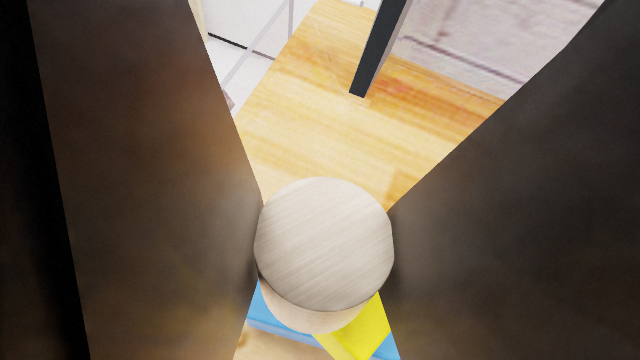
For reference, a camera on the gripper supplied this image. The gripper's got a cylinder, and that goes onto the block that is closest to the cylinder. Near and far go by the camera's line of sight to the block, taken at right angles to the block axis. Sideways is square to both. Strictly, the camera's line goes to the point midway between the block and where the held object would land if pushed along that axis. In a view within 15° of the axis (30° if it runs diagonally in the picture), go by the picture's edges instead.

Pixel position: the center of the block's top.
(355, 281)
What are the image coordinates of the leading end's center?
(315, 276)
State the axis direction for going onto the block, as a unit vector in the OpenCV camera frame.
[-0.11, 0.48, 0.87]
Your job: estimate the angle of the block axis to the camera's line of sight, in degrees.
18°
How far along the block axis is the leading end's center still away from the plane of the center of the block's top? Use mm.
5.9 mm
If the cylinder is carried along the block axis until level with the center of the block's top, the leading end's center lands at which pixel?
(313, 281)
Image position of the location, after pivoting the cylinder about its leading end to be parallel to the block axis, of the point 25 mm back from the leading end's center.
(326, 247)
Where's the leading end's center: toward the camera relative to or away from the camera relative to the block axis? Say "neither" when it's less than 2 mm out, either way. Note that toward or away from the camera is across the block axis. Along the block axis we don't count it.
Toward
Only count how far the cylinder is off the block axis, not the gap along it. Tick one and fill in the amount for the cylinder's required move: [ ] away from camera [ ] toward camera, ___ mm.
Away from camera, 6.6 mm
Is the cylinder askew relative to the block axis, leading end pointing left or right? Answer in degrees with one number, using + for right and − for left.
2
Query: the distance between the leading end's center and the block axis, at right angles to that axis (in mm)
12.5 mm
